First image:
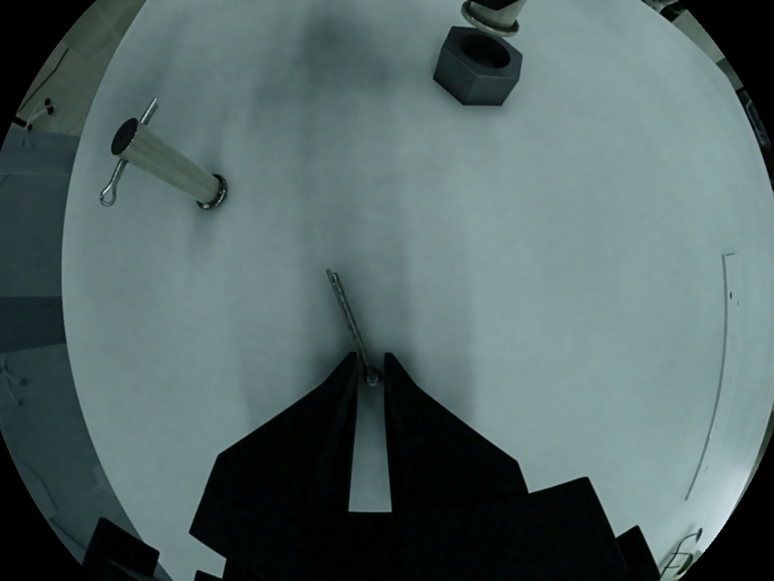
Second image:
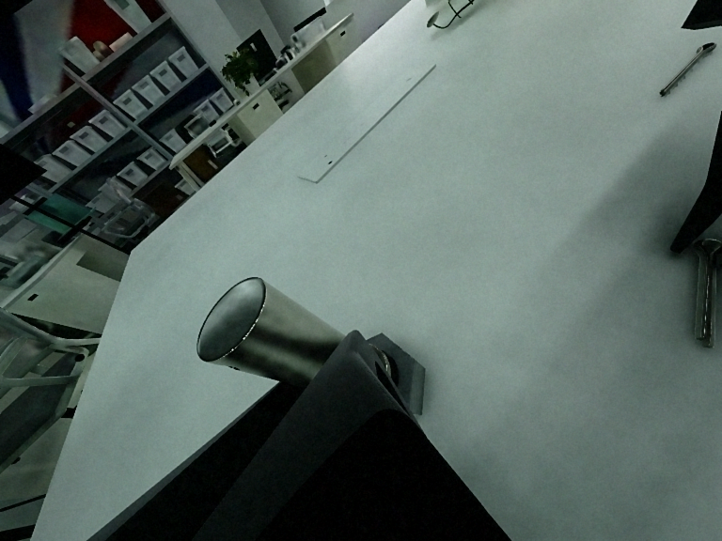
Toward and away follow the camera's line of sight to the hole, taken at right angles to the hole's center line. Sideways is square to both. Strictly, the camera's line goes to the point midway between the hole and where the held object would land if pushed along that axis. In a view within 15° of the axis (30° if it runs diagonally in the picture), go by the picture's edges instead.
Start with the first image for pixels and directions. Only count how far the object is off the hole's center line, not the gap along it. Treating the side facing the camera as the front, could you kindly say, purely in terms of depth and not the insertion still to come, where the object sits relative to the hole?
In front of it
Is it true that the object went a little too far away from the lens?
No
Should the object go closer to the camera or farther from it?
Farther
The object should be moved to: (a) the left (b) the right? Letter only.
b
